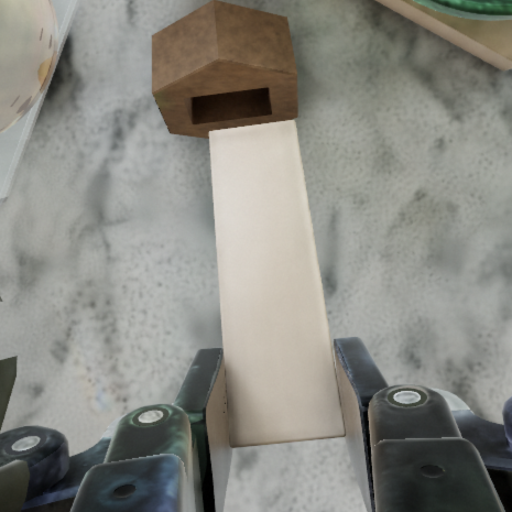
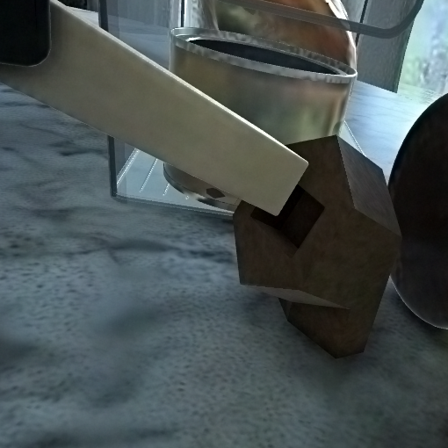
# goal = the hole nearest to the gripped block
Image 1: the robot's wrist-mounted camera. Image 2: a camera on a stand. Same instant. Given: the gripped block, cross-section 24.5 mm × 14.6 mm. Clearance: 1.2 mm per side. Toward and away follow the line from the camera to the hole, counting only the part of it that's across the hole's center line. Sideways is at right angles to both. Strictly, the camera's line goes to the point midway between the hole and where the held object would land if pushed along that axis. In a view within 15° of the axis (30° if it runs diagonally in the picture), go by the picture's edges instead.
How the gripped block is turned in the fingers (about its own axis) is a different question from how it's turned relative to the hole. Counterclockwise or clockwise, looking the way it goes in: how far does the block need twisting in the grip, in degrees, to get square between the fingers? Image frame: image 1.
clockwise, 2 degrees

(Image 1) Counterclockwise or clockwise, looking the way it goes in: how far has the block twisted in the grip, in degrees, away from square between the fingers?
counterclockwise, 2 degrees

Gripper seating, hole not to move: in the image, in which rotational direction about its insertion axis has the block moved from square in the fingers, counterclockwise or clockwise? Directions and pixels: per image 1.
Counterclockwise

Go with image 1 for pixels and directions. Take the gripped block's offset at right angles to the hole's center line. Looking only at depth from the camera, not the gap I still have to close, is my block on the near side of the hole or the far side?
It's on the near side.

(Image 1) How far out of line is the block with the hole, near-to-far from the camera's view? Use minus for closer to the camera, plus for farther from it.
-9 mm

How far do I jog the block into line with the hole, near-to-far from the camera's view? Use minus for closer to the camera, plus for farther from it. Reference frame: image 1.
+9 mm

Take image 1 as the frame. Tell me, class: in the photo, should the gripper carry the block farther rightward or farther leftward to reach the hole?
It should carry it farther leftward.
